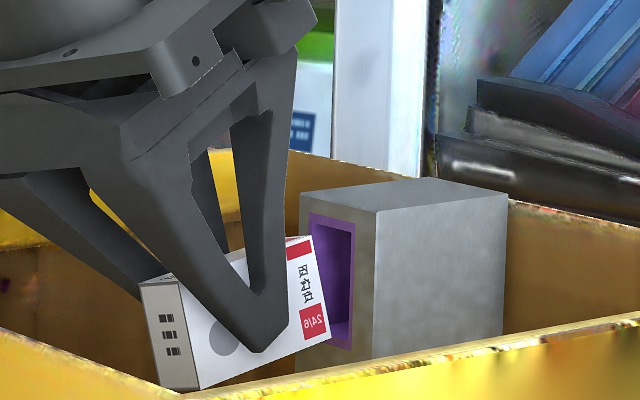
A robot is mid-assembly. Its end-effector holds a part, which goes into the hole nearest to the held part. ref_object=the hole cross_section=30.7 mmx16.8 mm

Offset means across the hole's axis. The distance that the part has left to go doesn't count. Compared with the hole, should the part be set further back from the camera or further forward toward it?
Further back

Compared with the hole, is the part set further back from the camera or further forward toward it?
Further forward

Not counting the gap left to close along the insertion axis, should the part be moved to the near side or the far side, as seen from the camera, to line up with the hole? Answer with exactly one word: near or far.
far

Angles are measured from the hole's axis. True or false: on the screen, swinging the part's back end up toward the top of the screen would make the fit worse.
False

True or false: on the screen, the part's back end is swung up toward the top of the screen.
False

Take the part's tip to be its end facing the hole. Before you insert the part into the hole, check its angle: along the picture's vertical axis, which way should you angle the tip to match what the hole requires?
Down

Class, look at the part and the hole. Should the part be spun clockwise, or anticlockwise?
clockwise

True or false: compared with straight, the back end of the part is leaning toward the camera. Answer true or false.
true

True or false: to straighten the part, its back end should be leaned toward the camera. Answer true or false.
false
